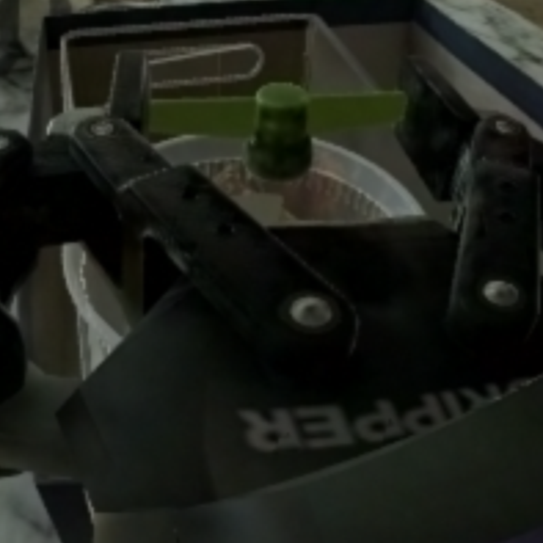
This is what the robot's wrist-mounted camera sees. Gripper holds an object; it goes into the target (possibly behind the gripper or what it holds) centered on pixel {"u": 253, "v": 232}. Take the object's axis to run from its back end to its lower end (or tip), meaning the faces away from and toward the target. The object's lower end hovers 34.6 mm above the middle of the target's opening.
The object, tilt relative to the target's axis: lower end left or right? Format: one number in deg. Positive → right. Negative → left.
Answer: 0

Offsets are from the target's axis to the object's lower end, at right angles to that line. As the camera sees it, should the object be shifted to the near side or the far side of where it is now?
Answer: the far side

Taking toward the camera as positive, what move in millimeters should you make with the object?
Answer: -12 mm

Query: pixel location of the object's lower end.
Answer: x=276, y=166

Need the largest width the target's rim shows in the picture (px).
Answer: 357 px

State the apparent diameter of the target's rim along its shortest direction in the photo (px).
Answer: 246 px

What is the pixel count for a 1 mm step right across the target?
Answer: 3.3

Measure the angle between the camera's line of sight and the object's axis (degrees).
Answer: 53°

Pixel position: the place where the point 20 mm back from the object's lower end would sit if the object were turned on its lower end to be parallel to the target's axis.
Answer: x=282, y=100

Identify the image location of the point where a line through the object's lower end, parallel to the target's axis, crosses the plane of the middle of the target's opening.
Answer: x=266, y=260

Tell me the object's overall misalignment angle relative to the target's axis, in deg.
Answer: 1°
